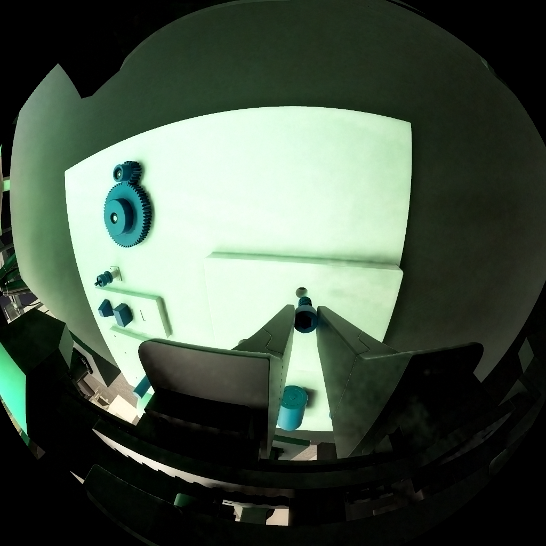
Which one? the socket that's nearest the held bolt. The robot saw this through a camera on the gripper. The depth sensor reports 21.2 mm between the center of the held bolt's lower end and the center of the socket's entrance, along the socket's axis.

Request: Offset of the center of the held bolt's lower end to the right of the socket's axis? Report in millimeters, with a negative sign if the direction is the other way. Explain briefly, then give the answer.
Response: Leading end at [304, 302], socket at [301, 292]
Gap along the axis ≈ 21.2 mm
Pushed straight in, it lands at [305, 287]
Its miss has a component of 3.1 px to the right
Scale that way ≈ 1.39 px/mm
Offset = 3.1 / 1.39 = 2.2 mm
=> 2.2

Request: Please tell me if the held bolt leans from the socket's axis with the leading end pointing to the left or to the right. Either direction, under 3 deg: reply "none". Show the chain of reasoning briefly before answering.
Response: Leading end at [304, 302]
20 mm back along its center line: [304, 316]
If it were straight, that would be at [304, 320]
The difference has a component of 0.3 px to the right
At about 1.86 px/mm, that's 0.3 / 1.86 = 0.2 mm
Its rear end leans asin(0.2 / 20) = 1° that way, so its leading end points to the left
=> none

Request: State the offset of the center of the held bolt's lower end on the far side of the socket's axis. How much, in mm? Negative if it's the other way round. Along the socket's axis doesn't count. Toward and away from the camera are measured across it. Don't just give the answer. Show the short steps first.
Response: Leading end at [304, 302], socket at [301, 292]
Gap along the axis ≈ 21.2 mm
Pushed straight in, it lands at [305, 287]
Its miss has a component of 5.7 px nearer to the camera
Scale that way ≈ 1.24 px/mm
Offset = 5.7 / 1.24 = 4.6 mm
=> -4.6

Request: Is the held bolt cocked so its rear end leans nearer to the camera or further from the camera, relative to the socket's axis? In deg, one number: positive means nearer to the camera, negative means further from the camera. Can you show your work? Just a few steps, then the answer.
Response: If it were straight, the held bolt would be seen about 30° from end-on
It's seen about 21° from end-on
Its rear end leans 30 - 21 = 9° nearer to the camera, so its leading end points further from the camera
=> 9
